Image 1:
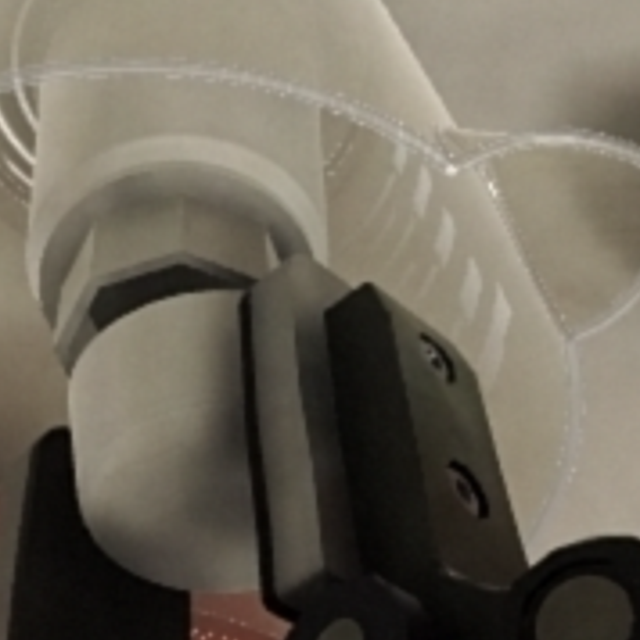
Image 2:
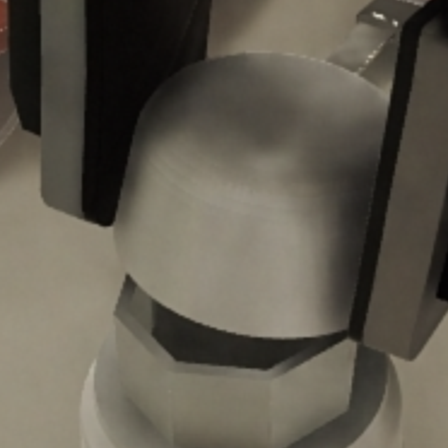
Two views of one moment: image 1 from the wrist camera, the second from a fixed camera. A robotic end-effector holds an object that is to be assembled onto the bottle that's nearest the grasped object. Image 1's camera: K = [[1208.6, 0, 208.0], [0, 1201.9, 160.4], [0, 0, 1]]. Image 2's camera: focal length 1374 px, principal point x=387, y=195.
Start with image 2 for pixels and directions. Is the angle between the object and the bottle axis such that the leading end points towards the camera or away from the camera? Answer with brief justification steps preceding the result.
Leading end at x=266, y=236
10 mm back along its center line: x=277, y=160
If it were straight, that would be at x=265, y=163
The difference has a component of 3.4 px away from the camera
At about 6.02 px/mm, that's 3.4 / 6.02 = 0.6 mm
Its tail end leans asin(0.6 / 10) = 3° that way, so its leading end points towards the camera
So: towards
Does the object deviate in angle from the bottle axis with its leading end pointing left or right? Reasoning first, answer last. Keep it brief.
Leading end at x=266, y=236
10 mm back along its center line: x=277, y=160
If it were straight, that would be at x=265, y=163
The difference has a component of 12.0 px right
At about 9.77 px/mm, that's 12.0 / 9.77 = 1.2 mm
Its tail end leans asin(1.2 / 10) = 7° that way, so its leading end points left
So: left
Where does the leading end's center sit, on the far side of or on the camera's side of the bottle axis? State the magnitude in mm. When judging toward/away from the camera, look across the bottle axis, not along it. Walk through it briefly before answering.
Image 2: leading end at x=266, y=236, bottle at x=239, y=290
Image 1: leading end at x=219, y=398, bottle at x=177, y=352
Let g be the gap along the axis, d the offset away from image 2's camera, and s the offset to the right in image 2
s ≈ 2.9 mm
In image 2 it looks 5.7 mm out along the axis: 0.73 g + 0.69 d - 0.01 s = 5.7
In image 1 it looks 4.5 mm across the axis (right is positive): 0.97 d - 0.25 s = 4.5
Solving: g = 2.8 mm, d = 5.4 mm
So: 5.4 mm to the far side
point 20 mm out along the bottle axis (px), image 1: x=175, y=488
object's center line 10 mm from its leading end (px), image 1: x=223, y=474
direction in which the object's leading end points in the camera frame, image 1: [-0.04, -0.61, 0.79]
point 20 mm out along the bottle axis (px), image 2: x=235, y=138
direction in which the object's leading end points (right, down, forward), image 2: [-0.16, 0.80, 0.57]
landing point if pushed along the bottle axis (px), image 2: x=266, y=255
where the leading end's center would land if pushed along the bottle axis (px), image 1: x=218, y=381
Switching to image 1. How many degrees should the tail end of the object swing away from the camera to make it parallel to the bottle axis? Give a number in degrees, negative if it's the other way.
-8
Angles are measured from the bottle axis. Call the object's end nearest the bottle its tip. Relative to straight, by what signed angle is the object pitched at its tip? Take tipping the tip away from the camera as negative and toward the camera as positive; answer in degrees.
+8°
